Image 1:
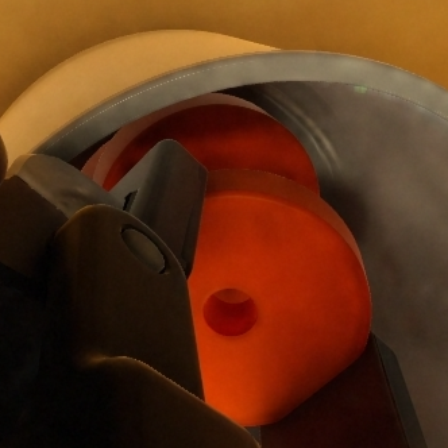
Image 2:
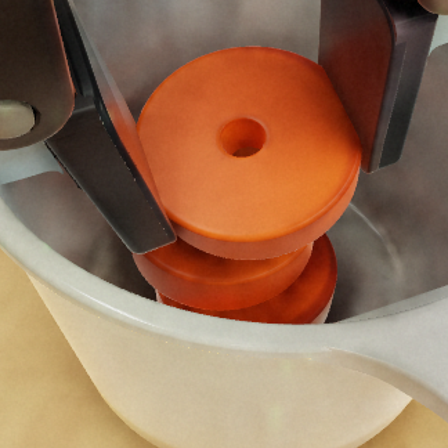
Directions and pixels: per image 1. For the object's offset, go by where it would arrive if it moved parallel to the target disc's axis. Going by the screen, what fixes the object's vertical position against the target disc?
Bring it higher
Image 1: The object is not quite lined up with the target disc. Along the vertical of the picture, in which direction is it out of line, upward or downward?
Downward
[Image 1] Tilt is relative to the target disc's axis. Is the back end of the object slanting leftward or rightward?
It slants leftward.
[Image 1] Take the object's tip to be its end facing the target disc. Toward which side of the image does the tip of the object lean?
Right
